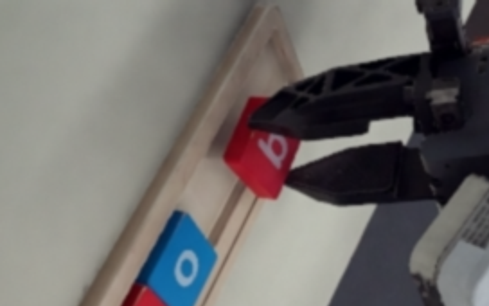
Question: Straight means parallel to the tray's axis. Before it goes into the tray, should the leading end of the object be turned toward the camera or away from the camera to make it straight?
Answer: toward
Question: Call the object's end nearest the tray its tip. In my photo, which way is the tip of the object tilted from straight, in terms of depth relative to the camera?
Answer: Away from the camera
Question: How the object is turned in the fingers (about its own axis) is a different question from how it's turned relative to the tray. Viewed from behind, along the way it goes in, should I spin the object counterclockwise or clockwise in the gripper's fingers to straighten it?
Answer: clockwise
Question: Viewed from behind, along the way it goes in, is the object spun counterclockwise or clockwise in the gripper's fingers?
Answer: counterclockwise
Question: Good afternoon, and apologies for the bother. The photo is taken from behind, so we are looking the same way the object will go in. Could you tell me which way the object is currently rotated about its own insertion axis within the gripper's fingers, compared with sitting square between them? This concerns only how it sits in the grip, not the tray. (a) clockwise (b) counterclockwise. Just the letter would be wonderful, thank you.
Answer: b
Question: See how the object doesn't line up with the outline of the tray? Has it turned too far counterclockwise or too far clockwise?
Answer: counterclockwise
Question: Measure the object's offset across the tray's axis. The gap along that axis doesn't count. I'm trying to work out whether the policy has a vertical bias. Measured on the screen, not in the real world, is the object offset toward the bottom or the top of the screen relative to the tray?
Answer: Bottom
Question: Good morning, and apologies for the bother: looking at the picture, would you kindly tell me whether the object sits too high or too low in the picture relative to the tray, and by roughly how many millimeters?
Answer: Too low, by 4 mm
